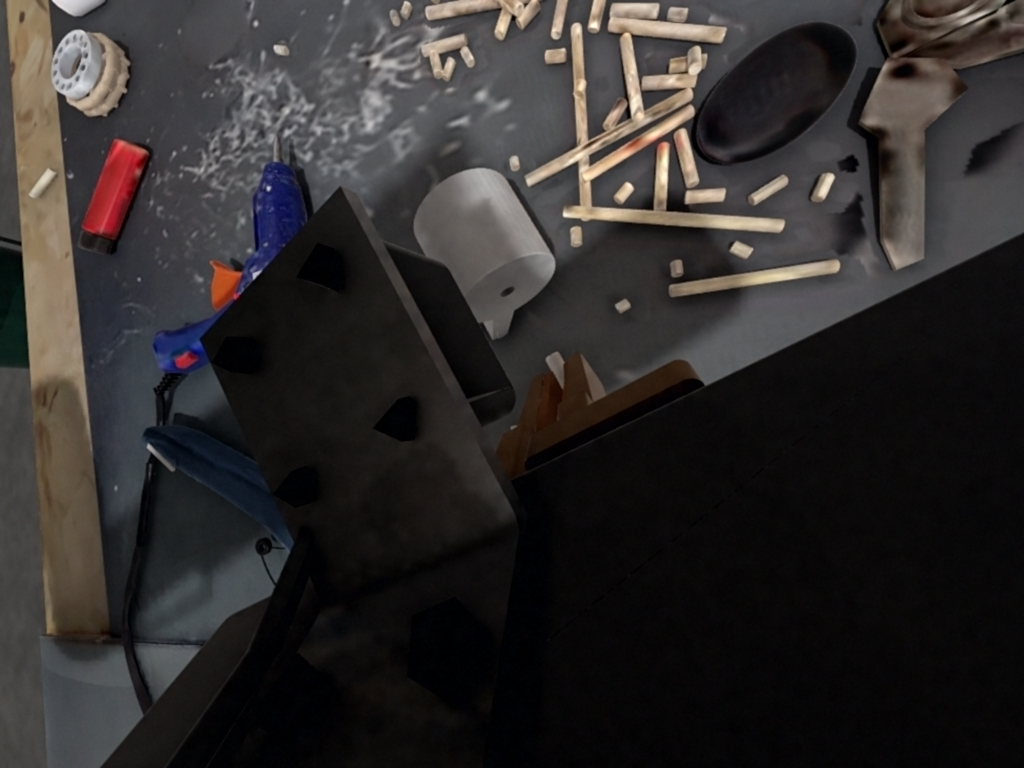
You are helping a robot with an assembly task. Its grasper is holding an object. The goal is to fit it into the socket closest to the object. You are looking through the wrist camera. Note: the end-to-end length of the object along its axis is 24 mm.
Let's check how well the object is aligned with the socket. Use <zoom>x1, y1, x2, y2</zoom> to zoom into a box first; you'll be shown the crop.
<zoom>430, 240, 610, 420</zoom>
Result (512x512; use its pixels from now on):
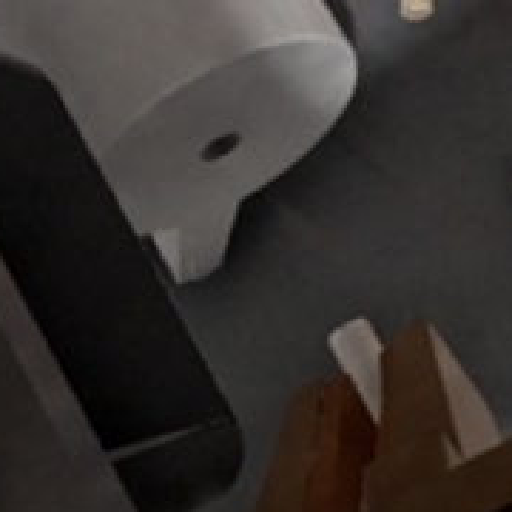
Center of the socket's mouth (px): (220, 147)
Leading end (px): (346, 328)
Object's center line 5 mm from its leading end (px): (367, 367)
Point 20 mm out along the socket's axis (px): (298, 282)
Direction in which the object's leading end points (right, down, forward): [-0.45, -0.88, 0.16]
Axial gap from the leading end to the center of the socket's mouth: 29.1 mm
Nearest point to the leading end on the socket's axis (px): (335, 347)
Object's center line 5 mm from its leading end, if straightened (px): (368, 366)

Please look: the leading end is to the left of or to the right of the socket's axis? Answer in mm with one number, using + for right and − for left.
2.2

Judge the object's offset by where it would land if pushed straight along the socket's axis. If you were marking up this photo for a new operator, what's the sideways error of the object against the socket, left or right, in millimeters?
Right, 2.2 mm

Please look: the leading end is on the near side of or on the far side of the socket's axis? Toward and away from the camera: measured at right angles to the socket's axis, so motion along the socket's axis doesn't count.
Near side

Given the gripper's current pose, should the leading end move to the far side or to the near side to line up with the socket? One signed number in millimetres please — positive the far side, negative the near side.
6.1
